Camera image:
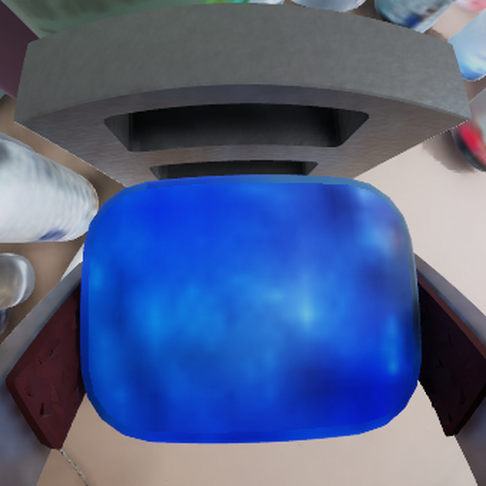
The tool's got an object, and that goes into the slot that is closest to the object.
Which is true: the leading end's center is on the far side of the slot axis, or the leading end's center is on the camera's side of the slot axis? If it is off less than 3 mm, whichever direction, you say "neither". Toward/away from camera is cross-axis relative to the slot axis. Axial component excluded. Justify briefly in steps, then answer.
Leading end at [246, 197], slot at [237, 127]
Gap along the axis ≈ 22.9 mm
Pushed straight in, it lands at [242, 106]
Its miss has a component of 20.7 px towards the camera
Scale that way ≈ 1.53 px/mm
Offset = 20.7 / 1.53 = 13.5 mm
Answer: Camera's side
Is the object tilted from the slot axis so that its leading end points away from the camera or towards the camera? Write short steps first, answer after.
If it were straight, the object would be seen about 80° from end-on
It's seen about 66° from end-on
Its rear end leans 80 - 66 = 14° towards the camera, so its leading end points away from the camera
Answer: Away
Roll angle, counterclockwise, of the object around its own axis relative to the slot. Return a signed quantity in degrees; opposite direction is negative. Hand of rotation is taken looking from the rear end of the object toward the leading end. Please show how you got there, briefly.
Across its leading end, its midline runs from [135, 204] to [355, 199]
Matched to the slot, that would run from [134, 203] to [354, 201]
So it's rolled about 2° counterclockwise
Answer: 2
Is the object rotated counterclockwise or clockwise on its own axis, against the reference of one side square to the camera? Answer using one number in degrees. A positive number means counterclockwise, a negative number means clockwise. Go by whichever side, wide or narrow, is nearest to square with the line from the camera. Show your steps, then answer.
Across its leading end, its midline runs from [135, 204] to [355, 199]
Square to the camera, that would run from [136, 206] to [356, 198]
So it's rolled about 2° clockwise
Answer: -2
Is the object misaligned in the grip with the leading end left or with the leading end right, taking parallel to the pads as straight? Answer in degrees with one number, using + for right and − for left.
0
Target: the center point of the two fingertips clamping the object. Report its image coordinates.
[248, 287]
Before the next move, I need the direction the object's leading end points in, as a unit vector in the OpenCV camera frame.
[-0.03, -1.00, 0.04]
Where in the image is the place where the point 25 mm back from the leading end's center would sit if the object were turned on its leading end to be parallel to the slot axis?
[250, 307]
